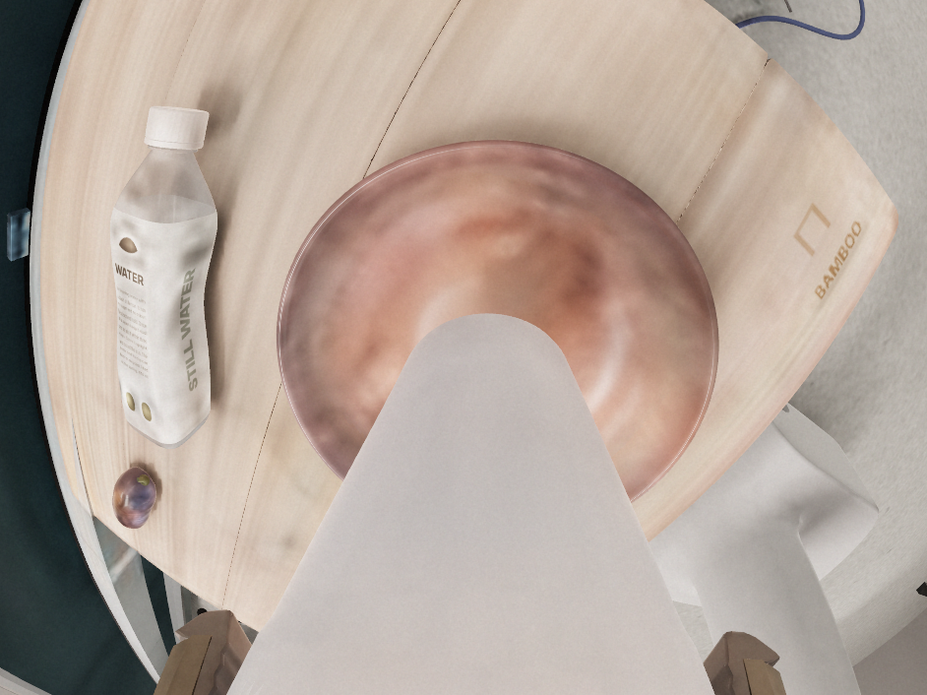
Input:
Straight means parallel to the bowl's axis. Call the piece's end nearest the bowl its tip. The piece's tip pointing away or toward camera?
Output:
toward
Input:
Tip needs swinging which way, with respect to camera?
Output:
Away from the camera.
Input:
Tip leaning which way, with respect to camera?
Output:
Toward the camera.
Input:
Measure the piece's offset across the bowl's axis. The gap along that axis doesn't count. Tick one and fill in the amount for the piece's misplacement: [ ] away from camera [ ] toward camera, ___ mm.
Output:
Toward camera, 16.9 mm
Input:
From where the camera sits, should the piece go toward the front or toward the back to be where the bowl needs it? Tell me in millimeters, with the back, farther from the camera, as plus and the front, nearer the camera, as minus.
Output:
+16.9 mm
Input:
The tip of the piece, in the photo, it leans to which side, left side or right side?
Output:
left
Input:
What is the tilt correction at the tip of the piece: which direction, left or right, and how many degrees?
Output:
Right, 5°
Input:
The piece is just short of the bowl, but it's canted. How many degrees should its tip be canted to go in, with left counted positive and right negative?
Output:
-5°
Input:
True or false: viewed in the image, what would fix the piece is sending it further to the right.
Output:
True
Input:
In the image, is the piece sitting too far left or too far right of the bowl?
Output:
Left
